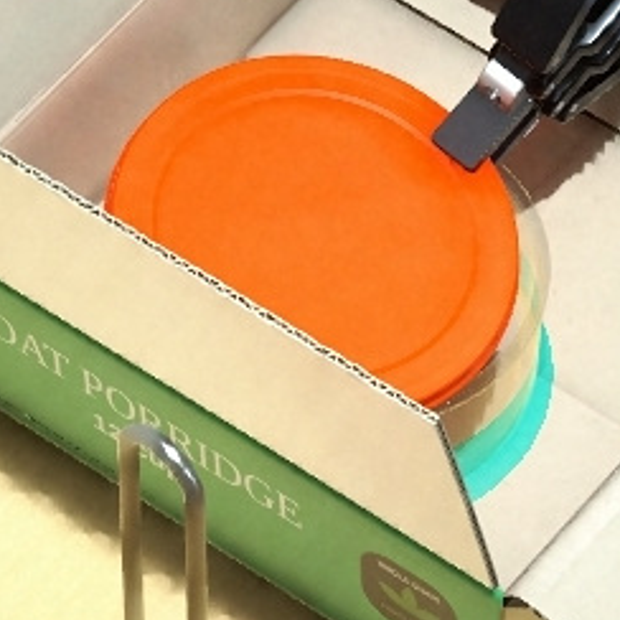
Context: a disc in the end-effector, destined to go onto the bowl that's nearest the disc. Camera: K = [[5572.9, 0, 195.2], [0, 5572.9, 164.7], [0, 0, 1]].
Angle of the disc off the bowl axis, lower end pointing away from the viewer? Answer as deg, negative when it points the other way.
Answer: +7
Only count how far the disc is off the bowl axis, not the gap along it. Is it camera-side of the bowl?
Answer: Yes.
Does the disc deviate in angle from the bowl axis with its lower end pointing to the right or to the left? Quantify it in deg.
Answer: left, 10°
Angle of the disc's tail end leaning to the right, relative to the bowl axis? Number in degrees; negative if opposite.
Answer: +10
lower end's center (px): [311, 244]
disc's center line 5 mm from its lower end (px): [314, 237]
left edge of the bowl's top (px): [159, 260]
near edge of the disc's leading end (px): [306, 432]
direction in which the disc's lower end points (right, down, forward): [-0.16, 0.49, 0.86]
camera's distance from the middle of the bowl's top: 212.2 cm
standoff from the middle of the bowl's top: 0.019 m
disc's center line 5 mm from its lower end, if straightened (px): [311, 236]
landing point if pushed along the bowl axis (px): [311, 273]
